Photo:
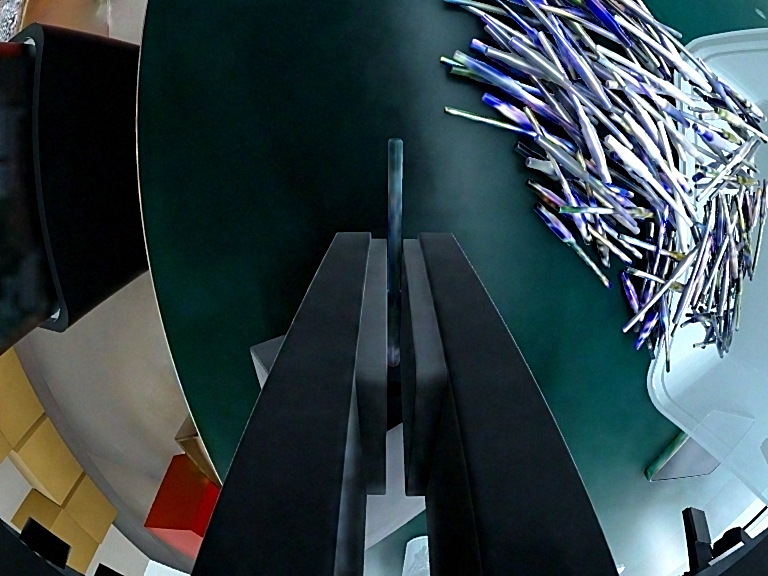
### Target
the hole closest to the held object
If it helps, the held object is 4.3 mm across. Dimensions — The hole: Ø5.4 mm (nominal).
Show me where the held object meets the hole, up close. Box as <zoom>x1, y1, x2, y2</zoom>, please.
<zoom>310, 220, 520, 430</zoom>
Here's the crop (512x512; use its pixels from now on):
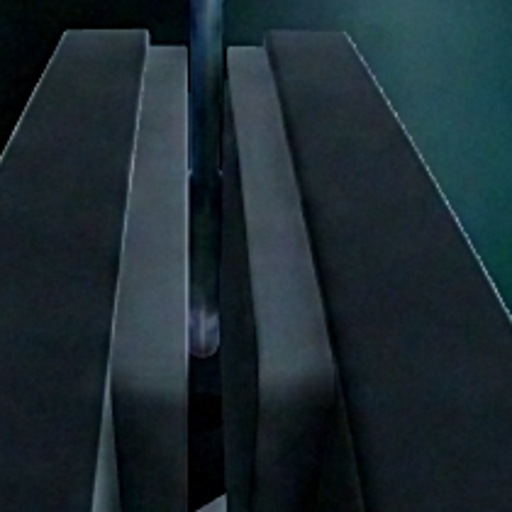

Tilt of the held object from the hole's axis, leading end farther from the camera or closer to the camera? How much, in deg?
Farther, 14°

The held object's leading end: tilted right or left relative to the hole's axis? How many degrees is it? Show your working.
Leading end at (202, 347)
30 mm back along its center line: (205, 86)
If it were straight, that would be at (194, 48)
The difference has a component of 9.8 px right
At about 12.81 px/mm, that's 9.8 / 12.81 = 0.8 mm
Its rear end leans asin(0.8 / 30) = 2° that way, so its leading end points left
=> Left, 2°

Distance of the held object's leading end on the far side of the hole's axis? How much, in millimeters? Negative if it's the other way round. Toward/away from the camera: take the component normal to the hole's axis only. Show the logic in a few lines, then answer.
Leading end at (202, 347), hole at (203, 411)
Gap along the axis ≈ 2.0 mm
Pushed straight in, it lands at (202, 363)
Its miss has a component of 47.9 px farther from the camera
Scale that way ≈ 6.56 px/mm
Offset = 47.9 / 6.56 = 7.3 mm
=> 7.3
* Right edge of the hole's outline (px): (233, 410)
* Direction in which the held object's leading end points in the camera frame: [0.01, 0.79, 0.61]
